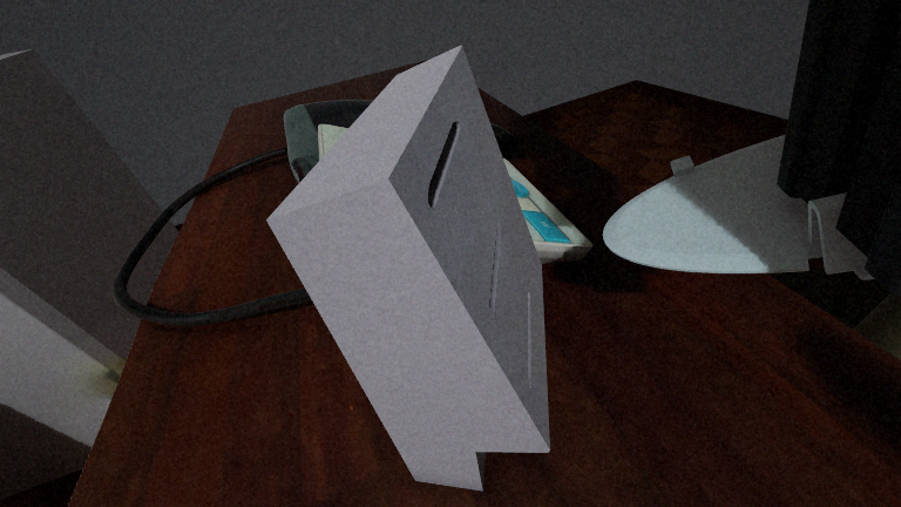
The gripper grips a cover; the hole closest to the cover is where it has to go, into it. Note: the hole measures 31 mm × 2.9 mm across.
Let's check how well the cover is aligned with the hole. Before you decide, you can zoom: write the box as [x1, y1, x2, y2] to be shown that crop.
[360, 0, 850, 490]
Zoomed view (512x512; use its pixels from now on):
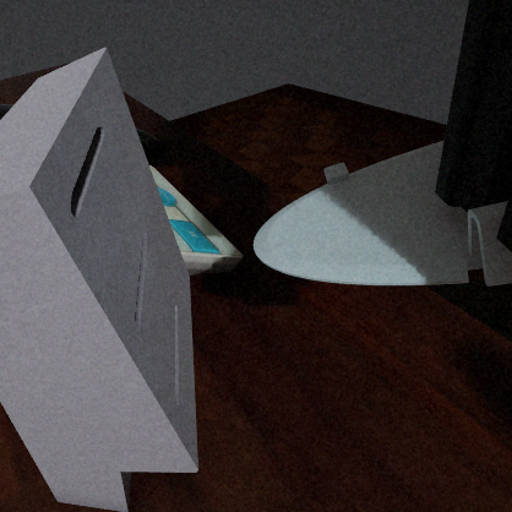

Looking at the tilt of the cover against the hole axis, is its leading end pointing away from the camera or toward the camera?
away

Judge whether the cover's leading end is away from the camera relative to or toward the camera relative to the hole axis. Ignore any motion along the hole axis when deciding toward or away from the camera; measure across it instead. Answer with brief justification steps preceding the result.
Leading end at (253, 246), hole at (141, 274)
Gap along the axis ≈ 22.8 mm
Pushed straight in, it lands at (146, 268)
Its miss has a component of 5.2 px away from the camera
Scale that way ≈ 1.19 px/mm
Offset = 5.2 / 1.19 = 4.4 mm
Answer: away

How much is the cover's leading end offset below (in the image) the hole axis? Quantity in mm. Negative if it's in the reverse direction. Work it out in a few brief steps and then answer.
Leading end at (253, 246), hole at (141, 274)
Gap along the axis ≈ 22.8 mm
Pushed straight in, it lands at (146, 268)
Its miss has a component of 4.7 px up in the image
Scale that way ≈ 4.54 px/mm
Offset = 4.7 / 4.54 = 1.0 mm
Answer: -1.0

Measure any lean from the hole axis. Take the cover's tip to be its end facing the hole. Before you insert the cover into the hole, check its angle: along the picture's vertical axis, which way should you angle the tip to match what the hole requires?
Up

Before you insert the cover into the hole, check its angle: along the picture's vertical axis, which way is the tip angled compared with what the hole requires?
Down

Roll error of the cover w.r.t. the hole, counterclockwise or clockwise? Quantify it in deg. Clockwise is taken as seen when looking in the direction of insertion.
6 degrees clockwise

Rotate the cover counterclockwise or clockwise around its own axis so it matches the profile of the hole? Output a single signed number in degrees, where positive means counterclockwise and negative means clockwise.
+6
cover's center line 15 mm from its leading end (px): (340, 225)
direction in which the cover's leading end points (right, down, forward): [-0.81, 0.22, 0.54]
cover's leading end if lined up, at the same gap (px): (255, 251)
